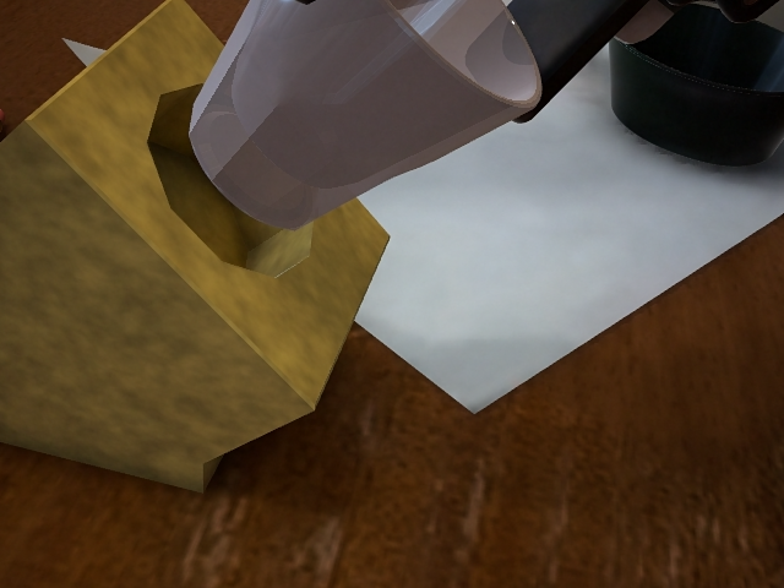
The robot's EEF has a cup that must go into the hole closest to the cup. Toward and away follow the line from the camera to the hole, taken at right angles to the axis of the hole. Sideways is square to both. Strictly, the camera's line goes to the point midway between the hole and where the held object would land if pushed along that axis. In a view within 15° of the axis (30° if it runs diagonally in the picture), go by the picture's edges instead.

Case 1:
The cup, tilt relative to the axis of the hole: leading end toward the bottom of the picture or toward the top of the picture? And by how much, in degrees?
Down, 8 degrees

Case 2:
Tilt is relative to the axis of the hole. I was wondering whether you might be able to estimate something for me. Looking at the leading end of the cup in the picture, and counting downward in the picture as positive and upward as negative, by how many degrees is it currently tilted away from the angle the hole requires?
+8°
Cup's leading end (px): [254, 165]
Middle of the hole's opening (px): [238, 178]
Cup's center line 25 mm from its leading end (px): [328, 92]
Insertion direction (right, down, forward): [-0.74, 0.40, 0.54]
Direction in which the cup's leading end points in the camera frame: [-0.68, 0.53, 0.50]
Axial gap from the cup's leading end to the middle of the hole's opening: 6 mm
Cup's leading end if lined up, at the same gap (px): [254, 166]
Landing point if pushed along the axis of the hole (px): [237, 177]
